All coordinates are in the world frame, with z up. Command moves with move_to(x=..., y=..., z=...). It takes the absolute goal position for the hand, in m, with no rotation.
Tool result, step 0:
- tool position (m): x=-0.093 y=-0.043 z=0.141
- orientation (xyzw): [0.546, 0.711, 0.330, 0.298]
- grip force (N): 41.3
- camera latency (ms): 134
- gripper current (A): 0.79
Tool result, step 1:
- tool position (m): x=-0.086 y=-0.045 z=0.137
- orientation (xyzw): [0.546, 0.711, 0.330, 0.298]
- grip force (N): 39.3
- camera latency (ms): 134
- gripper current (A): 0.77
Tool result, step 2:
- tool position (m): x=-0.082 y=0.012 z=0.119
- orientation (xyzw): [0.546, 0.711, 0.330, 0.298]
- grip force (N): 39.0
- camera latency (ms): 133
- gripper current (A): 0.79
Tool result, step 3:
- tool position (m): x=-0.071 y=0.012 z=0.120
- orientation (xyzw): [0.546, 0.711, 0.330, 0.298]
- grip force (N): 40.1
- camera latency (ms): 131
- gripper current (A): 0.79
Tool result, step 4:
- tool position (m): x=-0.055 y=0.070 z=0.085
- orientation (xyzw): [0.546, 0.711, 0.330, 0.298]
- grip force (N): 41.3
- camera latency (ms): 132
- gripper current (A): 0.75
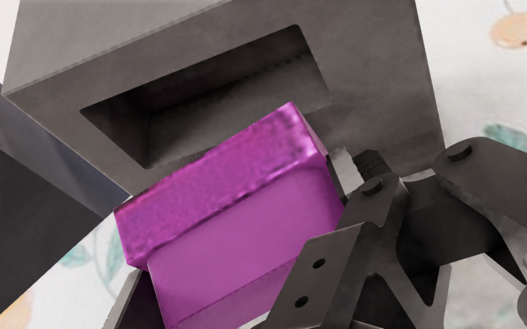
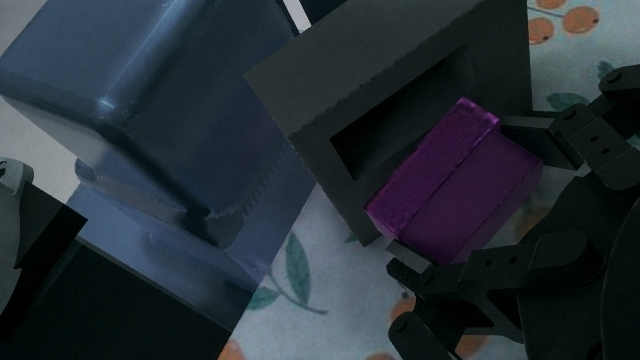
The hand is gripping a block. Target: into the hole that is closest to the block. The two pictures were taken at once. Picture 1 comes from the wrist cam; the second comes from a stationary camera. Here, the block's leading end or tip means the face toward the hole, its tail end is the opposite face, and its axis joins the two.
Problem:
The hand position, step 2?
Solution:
x=-0.082 y=0.012 z=0.119

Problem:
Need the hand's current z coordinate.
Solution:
0.085 m

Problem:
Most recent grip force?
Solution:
41.3 N
